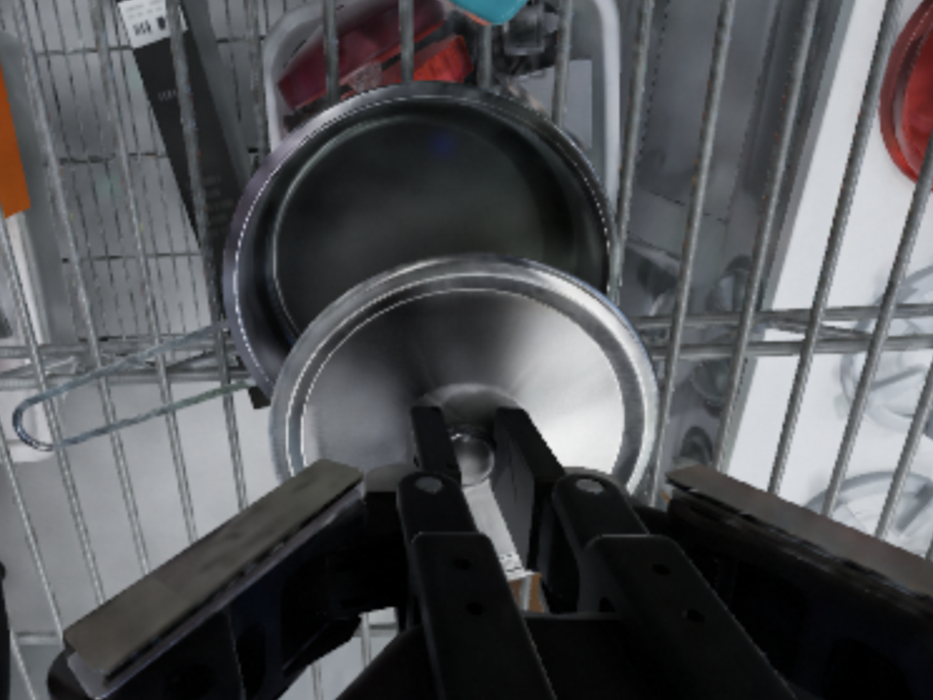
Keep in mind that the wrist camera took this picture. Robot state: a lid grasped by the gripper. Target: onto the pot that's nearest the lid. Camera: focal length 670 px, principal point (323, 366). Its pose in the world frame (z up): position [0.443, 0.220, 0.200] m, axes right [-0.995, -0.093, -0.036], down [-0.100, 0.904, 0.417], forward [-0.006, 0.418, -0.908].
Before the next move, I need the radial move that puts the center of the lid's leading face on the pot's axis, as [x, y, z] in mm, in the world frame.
[14.6, -34.1, 0.0]
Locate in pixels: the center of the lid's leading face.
(459, 438)
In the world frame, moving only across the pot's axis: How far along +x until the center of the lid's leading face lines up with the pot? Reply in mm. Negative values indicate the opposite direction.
14.6
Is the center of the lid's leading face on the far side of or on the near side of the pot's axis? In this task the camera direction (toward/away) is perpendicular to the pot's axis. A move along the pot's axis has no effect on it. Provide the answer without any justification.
Far side
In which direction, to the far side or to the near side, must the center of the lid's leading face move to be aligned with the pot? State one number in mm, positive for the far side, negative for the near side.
-37.1
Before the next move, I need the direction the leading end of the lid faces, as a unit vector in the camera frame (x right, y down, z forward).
[0.05, -0.43, 0.90]
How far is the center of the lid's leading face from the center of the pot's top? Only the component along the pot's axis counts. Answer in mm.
10.8 mm
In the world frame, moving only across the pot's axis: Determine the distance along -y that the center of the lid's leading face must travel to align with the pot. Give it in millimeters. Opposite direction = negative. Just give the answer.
34.1
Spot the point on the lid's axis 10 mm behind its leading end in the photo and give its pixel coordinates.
(465, 460)
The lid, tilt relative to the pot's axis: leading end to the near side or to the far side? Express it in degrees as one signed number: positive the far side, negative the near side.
-1
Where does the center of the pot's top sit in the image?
(419, 293)
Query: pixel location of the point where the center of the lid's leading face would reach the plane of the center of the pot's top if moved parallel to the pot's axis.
(453, 418)
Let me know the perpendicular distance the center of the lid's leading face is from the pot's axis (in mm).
37.1 mm
